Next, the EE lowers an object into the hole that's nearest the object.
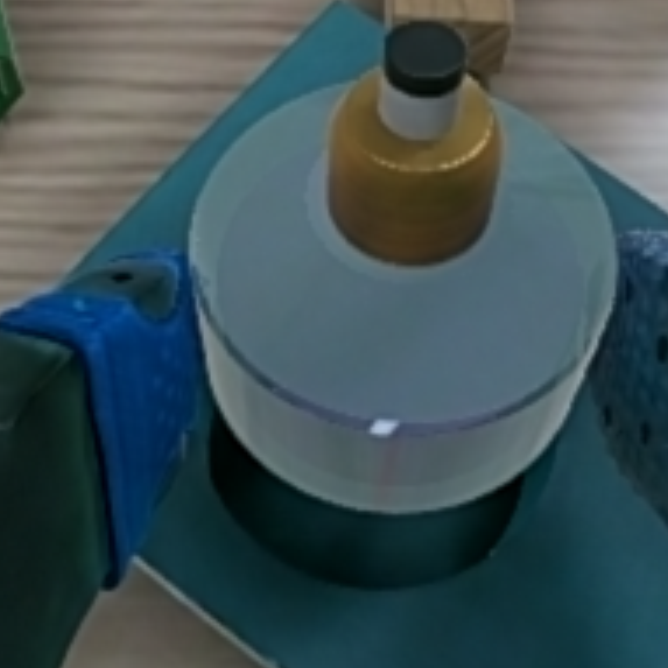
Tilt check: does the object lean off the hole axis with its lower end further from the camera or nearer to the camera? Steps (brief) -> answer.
If it were straight, the object would be seen about 21° from end-on
It's seen about 30° from end-on
Its tail end leans 30 - 21 = 9° further from the camera, so its lower end points nearer to the camera
Answer: nearer
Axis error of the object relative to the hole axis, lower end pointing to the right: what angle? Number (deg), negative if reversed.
4
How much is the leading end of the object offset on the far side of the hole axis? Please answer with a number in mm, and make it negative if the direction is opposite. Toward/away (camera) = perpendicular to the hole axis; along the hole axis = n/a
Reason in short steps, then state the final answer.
Lower end at [393, 340], hole at [380, 408]
Gap along the axis ≈ 9.6 mm
Pushed straight in, it lands at [386, 366]
Its miss has a component of 41.6 px further from the camera
Scale that way ≈ 7.6 px/mm
Offset = 41.6 / 7.6 = 5.5 mm
Answer: 5.5
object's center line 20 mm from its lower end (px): [404, 242]
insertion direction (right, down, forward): [-0.01, 0.44, 0.90]
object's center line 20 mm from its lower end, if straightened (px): [412, 271]
